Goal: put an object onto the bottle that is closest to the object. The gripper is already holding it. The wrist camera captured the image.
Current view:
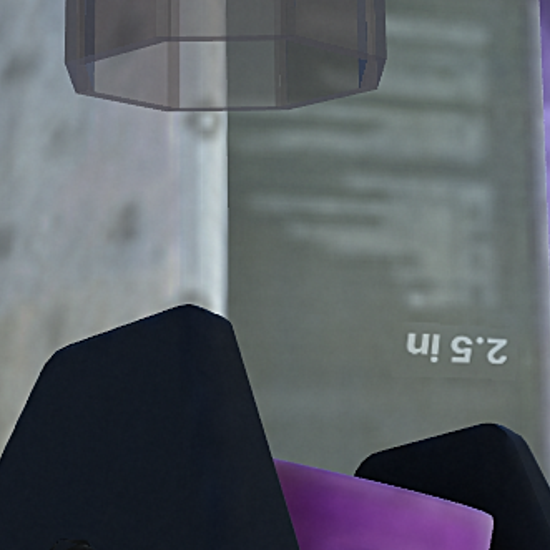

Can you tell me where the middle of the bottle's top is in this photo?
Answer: (226, 76)
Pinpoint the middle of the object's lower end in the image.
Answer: (281, 471)
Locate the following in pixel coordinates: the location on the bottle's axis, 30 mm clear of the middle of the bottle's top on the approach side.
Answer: (230, 495)
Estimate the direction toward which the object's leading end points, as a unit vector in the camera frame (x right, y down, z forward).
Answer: [0.20, -0.93, 0.31]
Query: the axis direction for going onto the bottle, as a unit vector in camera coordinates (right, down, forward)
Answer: [-0.03, -0.96, 0.29]
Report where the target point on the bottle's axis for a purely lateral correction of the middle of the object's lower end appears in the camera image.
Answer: (230, 472)
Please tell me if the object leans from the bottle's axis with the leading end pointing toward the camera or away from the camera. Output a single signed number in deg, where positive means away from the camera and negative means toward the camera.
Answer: +1
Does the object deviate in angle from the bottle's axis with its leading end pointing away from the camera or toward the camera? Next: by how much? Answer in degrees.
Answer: away, 1°
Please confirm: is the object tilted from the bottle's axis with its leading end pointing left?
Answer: no
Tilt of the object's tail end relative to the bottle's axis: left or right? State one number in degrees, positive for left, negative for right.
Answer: +13
